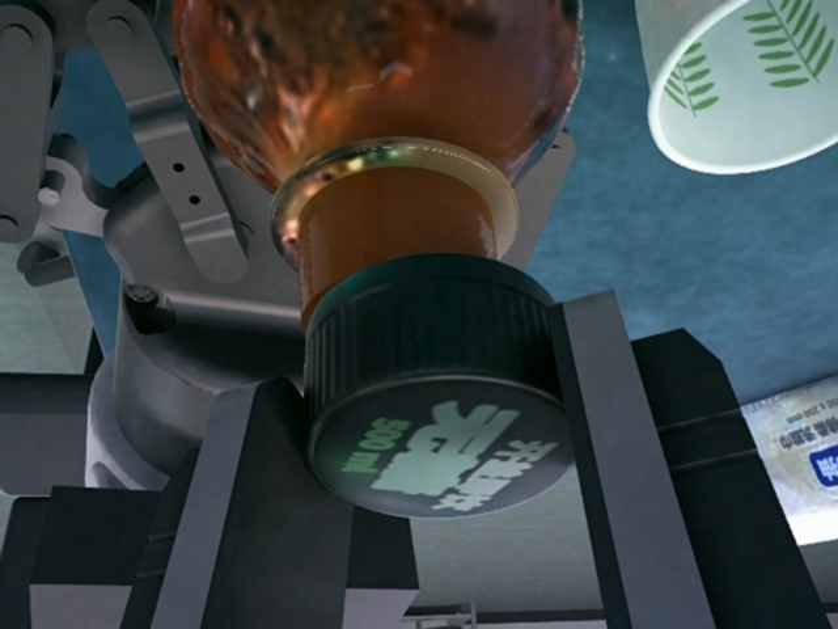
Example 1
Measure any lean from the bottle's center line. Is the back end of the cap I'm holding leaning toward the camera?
Yes.
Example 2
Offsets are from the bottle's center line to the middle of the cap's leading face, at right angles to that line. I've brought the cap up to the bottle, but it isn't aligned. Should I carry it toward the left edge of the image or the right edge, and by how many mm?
The left edge, 3.7 mm
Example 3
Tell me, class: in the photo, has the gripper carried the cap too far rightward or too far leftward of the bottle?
It has carried it too far rightward.
